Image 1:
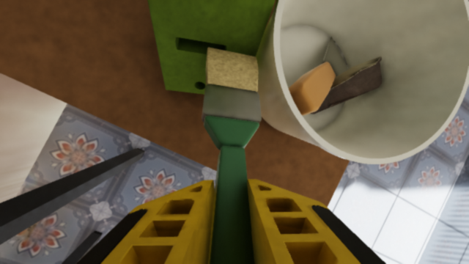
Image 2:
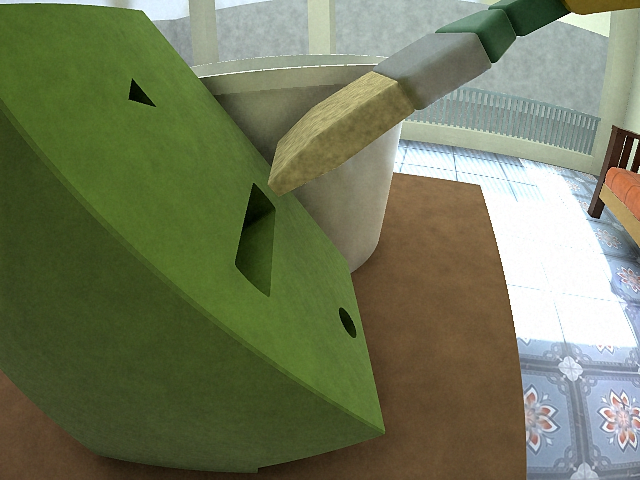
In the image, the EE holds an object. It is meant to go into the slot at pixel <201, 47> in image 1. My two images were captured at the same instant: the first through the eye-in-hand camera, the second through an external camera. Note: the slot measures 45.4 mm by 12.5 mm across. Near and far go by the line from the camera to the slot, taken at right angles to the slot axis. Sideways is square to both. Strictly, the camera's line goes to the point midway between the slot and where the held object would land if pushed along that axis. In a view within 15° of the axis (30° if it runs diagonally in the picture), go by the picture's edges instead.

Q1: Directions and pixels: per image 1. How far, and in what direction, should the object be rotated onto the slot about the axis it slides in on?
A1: 2 degrees counterclockwise

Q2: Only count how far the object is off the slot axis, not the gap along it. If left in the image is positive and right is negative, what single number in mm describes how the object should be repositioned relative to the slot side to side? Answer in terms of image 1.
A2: +28 mm

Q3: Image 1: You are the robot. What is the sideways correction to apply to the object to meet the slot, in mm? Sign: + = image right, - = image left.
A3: -28 mm

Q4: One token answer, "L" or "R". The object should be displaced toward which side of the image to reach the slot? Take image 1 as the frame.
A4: L

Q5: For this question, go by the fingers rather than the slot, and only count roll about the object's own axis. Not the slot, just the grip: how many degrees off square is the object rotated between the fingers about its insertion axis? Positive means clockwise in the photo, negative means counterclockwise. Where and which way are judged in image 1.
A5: 12°

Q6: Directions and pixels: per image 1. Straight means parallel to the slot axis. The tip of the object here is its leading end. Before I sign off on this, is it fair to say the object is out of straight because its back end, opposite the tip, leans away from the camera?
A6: No
